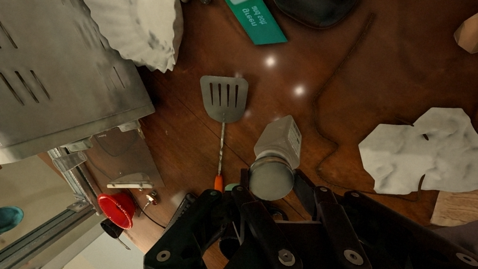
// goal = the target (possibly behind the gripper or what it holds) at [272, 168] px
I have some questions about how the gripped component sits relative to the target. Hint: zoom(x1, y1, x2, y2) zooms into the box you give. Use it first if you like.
zoom(220, 110, 320, 210)
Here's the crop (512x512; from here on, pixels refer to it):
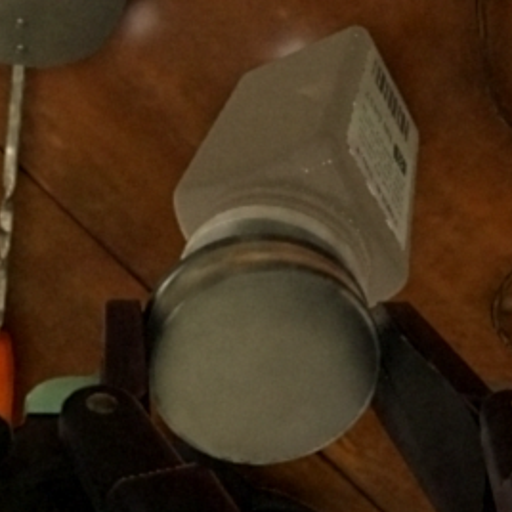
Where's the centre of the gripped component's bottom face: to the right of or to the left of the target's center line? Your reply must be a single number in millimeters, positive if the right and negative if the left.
-0.4
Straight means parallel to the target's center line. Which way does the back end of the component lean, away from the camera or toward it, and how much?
Toward the camera, 10 degrees.
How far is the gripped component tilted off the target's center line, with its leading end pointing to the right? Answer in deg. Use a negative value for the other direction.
-19
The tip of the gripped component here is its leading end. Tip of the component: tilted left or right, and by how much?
Left by 19°
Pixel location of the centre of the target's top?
(266, 300)
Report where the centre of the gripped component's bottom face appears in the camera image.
(254, 335)
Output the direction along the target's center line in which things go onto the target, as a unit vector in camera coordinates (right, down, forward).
[0.35, -0.41, 0.84]
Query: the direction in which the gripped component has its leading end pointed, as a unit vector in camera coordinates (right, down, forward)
[0.01, -0.32, 0.95]
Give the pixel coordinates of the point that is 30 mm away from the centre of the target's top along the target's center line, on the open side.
(236, 400)
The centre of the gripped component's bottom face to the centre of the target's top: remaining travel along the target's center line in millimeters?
11.6 mm
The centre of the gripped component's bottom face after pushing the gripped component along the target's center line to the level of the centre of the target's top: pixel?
(264, 300)
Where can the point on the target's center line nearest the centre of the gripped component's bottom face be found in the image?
(256, 335)
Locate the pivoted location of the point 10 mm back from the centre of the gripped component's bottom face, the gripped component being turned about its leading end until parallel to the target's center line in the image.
(243, 368)
